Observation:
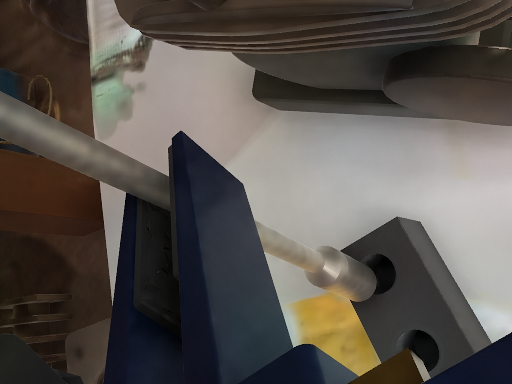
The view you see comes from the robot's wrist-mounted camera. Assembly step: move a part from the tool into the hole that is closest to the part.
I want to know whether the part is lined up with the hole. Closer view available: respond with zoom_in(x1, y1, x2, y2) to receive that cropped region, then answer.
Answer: zoom_in(290, 210, 420, 340)
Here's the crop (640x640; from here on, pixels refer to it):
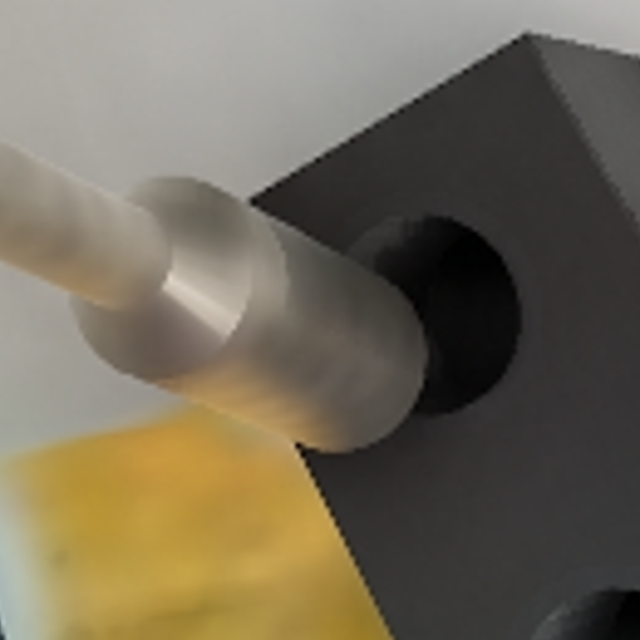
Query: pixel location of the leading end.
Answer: (340, 359)
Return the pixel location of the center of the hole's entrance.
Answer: (421, 314)
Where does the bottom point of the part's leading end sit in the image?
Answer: (342, 453)
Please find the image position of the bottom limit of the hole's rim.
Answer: (432, 417)
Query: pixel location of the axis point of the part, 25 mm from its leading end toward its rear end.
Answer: (218, 305)
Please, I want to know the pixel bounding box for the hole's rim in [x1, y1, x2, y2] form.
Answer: [327, 214, 520, 416]
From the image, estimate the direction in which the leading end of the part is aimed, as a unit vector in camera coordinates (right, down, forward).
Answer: [0.56, 0.31, 0.77]
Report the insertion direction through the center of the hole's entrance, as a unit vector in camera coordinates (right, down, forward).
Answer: [0.54, 0.11, 0.83]
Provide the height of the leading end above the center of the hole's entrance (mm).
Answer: 4.0
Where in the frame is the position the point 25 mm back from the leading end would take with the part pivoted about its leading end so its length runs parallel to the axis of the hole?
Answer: (225, 369)
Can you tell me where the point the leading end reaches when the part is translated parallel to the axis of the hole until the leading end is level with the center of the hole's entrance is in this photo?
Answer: (357, 358)
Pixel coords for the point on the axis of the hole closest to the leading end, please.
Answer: (405, 315)
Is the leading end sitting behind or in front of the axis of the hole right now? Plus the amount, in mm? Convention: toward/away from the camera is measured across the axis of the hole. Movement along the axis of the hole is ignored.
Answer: 6.6 mm behind
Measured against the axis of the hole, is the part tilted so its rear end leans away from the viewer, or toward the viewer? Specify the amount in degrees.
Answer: 1 degree away
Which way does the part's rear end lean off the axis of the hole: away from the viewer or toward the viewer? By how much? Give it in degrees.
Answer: 1 degree away
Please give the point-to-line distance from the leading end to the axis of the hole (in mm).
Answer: 7.5
